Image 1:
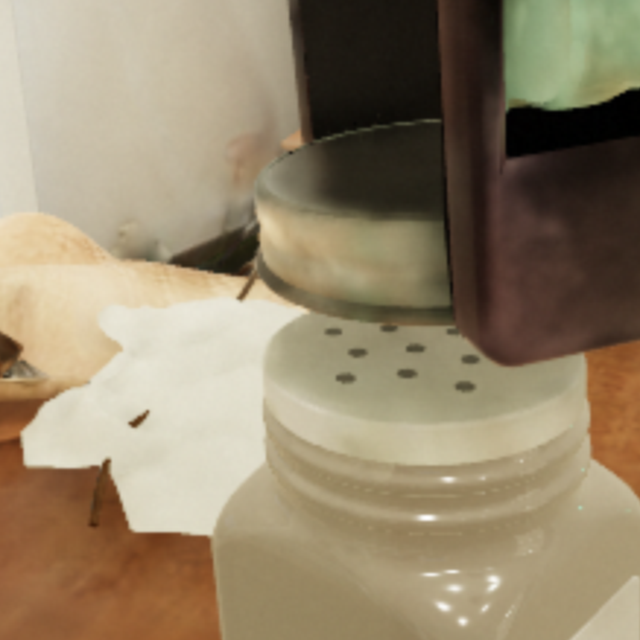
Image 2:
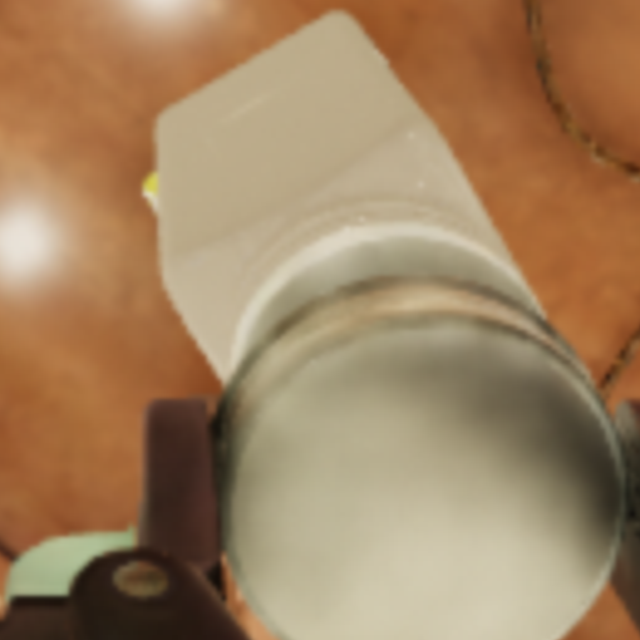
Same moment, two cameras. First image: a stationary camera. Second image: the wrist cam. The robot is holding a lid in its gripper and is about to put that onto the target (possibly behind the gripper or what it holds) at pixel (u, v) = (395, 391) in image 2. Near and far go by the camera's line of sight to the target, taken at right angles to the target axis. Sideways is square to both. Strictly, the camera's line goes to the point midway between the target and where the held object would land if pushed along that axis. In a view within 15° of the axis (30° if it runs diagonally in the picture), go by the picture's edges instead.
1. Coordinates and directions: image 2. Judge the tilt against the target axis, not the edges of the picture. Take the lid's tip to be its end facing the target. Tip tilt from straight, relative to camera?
2° away from the camera.
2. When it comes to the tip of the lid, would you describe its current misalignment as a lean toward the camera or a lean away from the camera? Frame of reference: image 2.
Away
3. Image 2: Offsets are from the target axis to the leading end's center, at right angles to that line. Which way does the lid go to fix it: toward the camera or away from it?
Toward the camera, 2 mm.
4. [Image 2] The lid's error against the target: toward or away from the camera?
Away
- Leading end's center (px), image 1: (440, 250)
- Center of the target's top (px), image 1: (418, 346)
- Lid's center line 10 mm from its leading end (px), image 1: (434, 172)
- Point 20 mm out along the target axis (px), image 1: (411, 192)
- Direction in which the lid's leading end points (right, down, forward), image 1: [0.13, 0.96, 0.25]
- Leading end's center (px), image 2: (405, 463)
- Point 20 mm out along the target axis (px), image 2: (430, 472)
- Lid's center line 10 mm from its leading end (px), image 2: (422, 505)
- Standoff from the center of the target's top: 13 mm
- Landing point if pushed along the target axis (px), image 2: (385, 413)
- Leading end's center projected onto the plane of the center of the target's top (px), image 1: (443, 346)
